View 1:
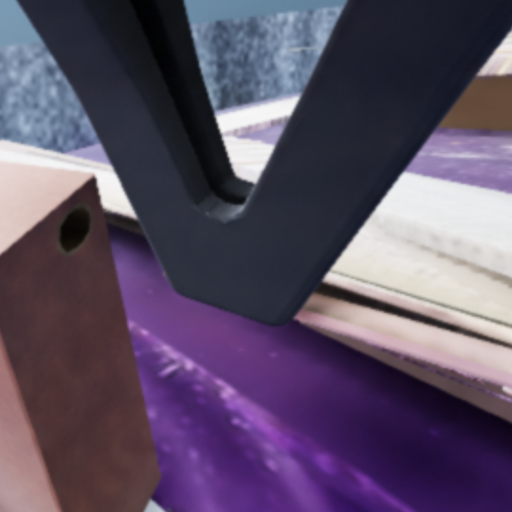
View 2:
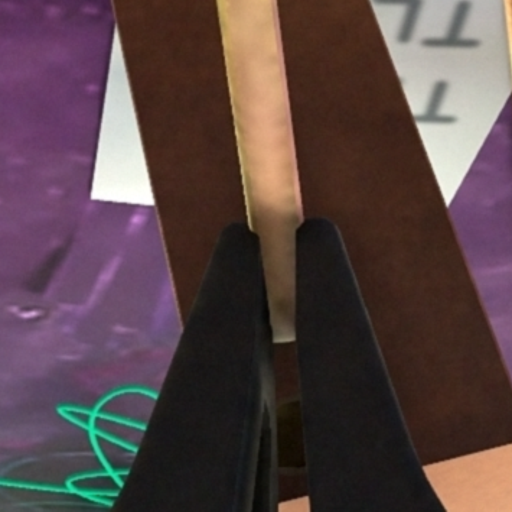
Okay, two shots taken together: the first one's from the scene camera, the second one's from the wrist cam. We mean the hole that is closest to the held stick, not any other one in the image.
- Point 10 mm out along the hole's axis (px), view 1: [123, 240]
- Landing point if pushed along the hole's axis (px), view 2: [298, 414]
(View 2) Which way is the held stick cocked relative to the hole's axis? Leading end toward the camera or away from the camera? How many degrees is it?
3° toward
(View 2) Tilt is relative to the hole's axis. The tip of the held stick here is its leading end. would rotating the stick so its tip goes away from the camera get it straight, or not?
yes
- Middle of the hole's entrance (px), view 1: [75, 228]
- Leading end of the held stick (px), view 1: [170, 264]
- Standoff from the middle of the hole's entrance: 18 mm
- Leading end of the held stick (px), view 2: [290, 329]
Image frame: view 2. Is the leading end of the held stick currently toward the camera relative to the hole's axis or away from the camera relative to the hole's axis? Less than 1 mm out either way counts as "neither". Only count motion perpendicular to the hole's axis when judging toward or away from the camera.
Away
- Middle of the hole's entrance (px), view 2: [299, 433]
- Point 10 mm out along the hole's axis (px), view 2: [295, 388]
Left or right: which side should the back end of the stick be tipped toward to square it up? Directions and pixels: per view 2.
Right
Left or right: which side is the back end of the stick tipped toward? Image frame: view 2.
Left
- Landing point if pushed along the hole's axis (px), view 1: [76, 239]
